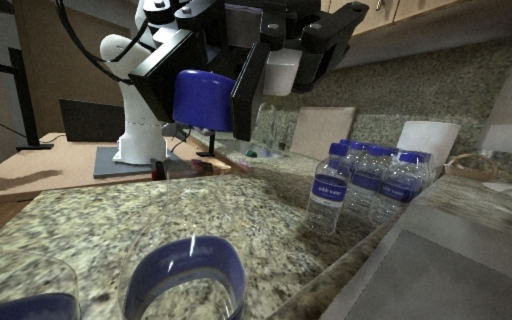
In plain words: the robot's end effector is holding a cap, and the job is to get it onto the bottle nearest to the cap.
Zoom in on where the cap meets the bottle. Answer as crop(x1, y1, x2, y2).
crop(110, 30, 290, 210)
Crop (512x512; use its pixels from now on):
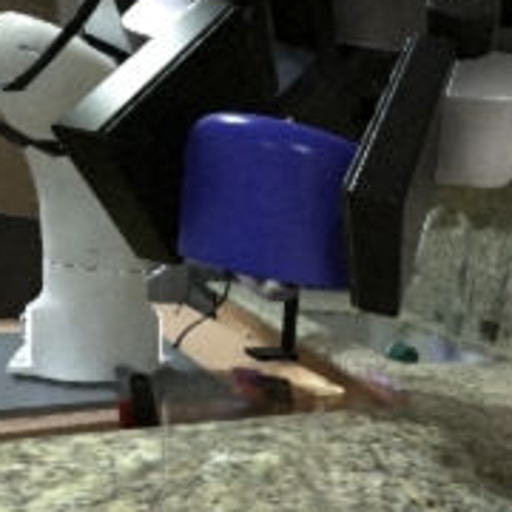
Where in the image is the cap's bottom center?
(284, 272)
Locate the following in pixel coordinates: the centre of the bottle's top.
(247, 400)
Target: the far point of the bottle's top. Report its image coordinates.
(251, 378)
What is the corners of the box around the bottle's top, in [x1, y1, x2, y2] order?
[162, 378, 322, 429]
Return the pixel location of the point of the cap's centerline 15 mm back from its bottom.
(296, 175)
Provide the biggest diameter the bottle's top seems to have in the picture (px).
160 px
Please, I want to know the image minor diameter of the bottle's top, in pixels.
50 px
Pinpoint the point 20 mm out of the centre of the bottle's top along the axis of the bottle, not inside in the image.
(253, 282)
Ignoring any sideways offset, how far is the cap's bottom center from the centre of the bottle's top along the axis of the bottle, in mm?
22 mm
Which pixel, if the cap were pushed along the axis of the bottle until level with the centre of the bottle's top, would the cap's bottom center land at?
(276, 398)
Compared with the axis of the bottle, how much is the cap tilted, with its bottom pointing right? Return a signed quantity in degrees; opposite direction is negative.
-2.8
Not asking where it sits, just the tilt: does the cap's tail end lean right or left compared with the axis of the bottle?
right
